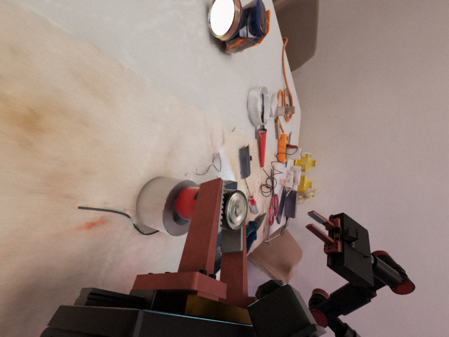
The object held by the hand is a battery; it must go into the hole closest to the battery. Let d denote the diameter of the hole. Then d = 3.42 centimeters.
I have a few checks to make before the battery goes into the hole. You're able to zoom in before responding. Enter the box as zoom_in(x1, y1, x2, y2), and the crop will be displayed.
zoom_in(170, 170, 280, 280)
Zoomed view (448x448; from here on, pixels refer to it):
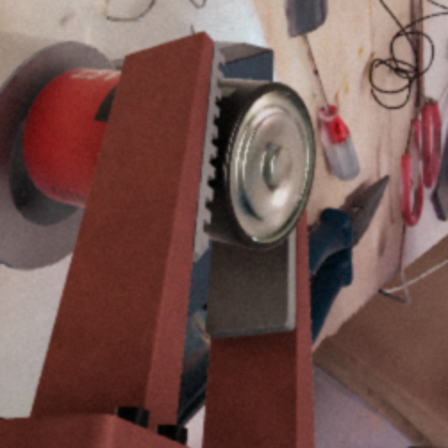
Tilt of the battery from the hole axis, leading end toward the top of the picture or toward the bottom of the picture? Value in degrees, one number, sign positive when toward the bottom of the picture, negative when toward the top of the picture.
+2
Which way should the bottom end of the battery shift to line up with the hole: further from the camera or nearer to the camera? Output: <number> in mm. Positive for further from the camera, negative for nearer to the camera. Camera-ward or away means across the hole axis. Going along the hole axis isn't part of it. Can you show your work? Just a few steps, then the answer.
Leading end at [76, 134], hole at [61, 154]
Gap along the axis ≈ 4.7 mm
Pushed straight in, it lands at [61, 130]
Its miss has a component of 6.5 px nearer to the camera
Scale that way ≈ 2.68 px/mm
Offset = 6.5 / 2.68 = 2.4 mm
So: +2.4
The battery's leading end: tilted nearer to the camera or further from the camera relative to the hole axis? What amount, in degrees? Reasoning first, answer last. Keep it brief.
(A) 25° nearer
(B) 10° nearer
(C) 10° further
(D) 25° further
If it were straight, the battery would be seen about 51° from end-on
It's seen about 41° from end-on
Its back end leans 51 - 41 = 10° nearer to the camera, so its leading end points further from the camera
So: C
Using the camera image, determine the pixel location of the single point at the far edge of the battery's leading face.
[121, 145]
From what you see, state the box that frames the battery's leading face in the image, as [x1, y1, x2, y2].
[21, 68, 123, 201]
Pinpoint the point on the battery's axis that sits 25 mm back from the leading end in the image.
[151, 145]
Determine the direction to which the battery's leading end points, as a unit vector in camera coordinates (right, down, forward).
[-0.79, 0.02, 0.62]
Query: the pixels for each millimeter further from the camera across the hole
2.7
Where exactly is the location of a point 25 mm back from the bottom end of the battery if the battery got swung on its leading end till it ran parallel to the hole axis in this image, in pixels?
[161, 153]
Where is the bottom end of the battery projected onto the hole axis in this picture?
[76, 157]
